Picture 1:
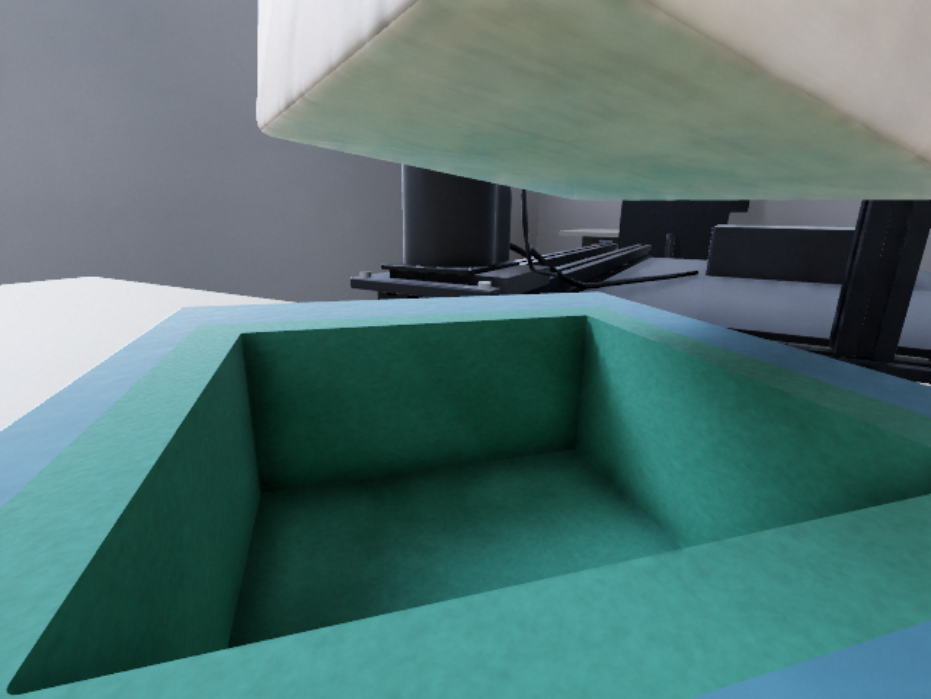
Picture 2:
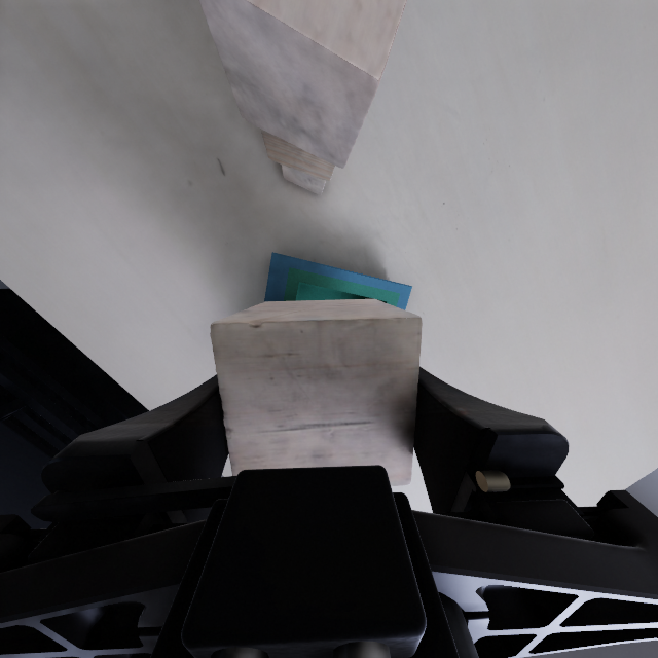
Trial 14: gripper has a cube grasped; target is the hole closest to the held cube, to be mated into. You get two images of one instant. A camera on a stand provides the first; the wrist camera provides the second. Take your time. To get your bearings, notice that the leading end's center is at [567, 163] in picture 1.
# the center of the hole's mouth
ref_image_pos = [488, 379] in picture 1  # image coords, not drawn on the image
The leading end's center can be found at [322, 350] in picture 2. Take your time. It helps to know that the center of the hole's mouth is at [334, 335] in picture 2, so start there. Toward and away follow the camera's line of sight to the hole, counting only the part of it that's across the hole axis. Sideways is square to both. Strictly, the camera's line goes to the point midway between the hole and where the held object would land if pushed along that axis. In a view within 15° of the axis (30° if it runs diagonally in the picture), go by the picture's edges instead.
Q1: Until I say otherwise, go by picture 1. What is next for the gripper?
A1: Swing the cube's rear end 6 degrees left and 4 degrees closer to the camera, pivoting on its leading end. Twist it 14 degrees clockwise, as seen from its rear end. Shift the cube 10 mm left and 12 mm closer to the camera. Then push it straight in.
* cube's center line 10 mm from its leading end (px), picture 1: [578, 93]
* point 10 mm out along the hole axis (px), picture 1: [490, 316]
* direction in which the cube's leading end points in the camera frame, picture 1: [-0.12, 0.97, 0.23]
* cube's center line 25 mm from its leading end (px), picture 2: [321, 363]
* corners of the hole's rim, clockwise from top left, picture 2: [299, 281], [387, 301], [365, 380], [282, 368]
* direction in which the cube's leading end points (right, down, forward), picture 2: [-0.02, -0.22, 0.97]
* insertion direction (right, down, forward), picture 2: [-0.14, -0.23, 0.96]
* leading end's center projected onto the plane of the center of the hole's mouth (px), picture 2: [318, 339]
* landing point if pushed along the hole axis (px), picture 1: [553, 360]
